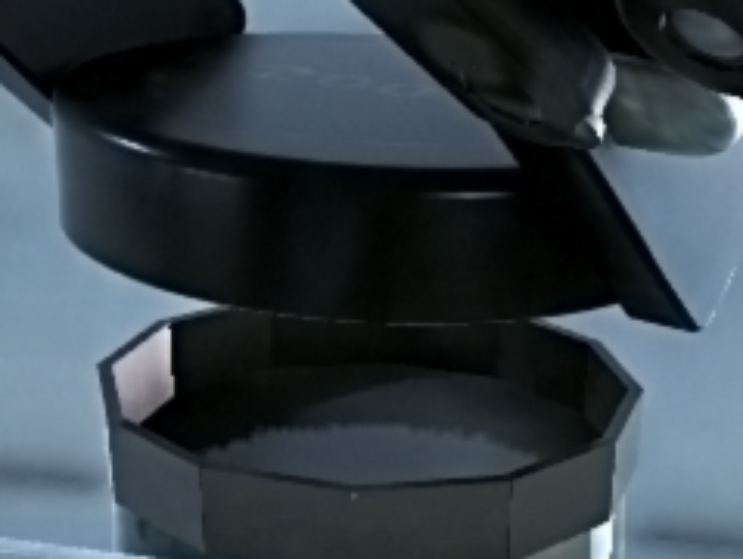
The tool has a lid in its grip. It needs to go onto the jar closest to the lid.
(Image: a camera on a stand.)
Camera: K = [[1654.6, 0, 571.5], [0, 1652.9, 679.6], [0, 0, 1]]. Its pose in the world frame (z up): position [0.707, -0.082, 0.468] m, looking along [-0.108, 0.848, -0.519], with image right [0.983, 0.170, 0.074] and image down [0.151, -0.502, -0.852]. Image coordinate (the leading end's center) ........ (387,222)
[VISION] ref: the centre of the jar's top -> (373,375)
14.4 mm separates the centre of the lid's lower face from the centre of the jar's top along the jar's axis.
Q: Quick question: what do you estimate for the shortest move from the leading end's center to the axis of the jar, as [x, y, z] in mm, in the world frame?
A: [-0.6, -2.0, 0.0]
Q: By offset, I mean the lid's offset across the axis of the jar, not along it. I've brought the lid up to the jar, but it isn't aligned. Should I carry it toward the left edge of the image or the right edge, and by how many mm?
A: The left edge, 1.1 mm
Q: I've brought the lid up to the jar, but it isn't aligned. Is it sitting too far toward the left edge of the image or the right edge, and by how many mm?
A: The right edge, 1.1 mm
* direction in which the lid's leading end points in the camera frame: [-0.07, 0.86, 0.51]
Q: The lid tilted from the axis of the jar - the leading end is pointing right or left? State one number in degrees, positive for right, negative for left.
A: +0.2
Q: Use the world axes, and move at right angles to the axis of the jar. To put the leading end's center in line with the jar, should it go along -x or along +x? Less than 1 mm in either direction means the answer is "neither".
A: neither
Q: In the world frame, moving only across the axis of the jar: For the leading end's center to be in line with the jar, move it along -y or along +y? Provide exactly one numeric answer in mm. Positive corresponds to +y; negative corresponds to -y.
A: -2.0
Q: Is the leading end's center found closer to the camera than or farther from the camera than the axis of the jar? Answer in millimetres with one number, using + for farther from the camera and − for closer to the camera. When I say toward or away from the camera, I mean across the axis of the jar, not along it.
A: +1.7
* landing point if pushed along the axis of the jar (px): (385,368)
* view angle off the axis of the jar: 68.8°
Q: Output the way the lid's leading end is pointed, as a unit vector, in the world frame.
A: [0.01, -0.01, -1.00]
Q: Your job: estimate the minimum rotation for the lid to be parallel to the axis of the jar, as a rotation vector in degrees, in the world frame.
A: [1, 0, 0]
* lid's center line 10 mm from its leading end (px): (388,112)
